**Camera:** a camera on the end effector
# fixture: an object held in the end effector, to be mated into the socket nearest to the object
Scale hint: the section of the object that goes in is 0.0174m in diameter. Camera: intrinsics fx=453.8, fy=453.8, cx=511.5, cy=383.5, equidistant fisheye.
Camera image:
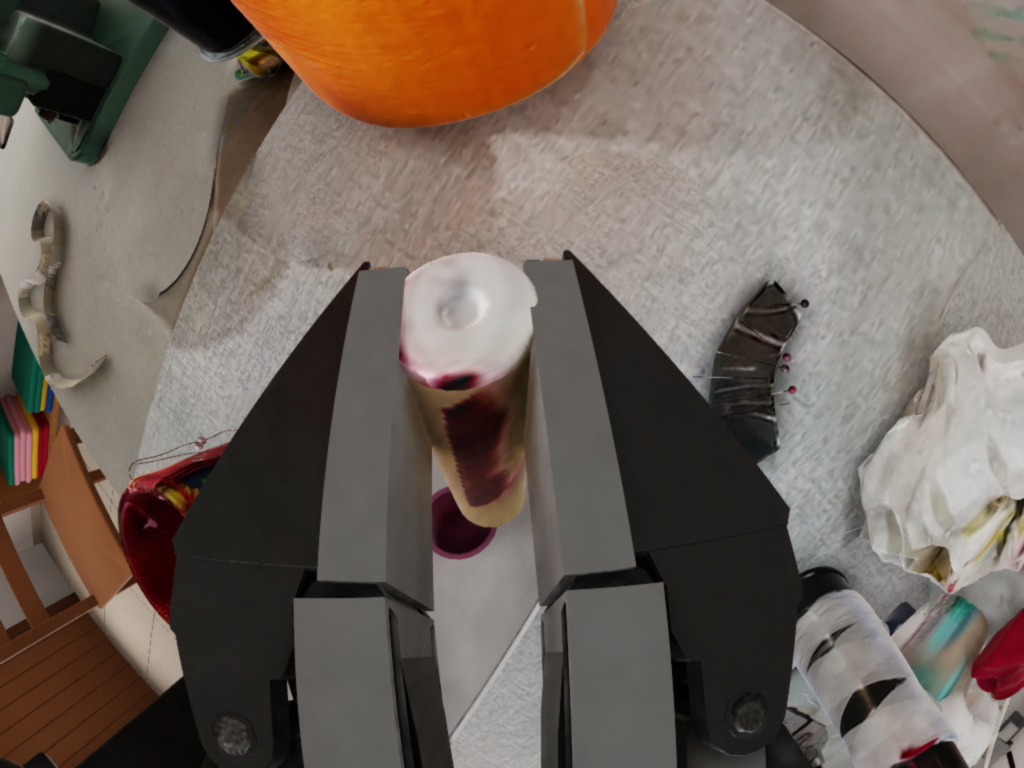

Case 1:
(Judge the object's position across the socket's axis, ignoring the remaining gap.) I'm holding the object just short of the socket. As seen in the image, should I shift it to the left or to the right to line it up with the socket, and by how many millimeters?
To the left, 10.2 mm

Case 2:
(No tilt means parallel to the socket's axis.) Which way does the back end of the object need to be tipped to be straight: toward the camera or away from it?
The back end needs to be tipped away from the camera.

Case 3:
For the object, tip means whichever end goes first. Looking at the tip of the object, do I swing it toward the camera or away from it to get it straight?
Toward
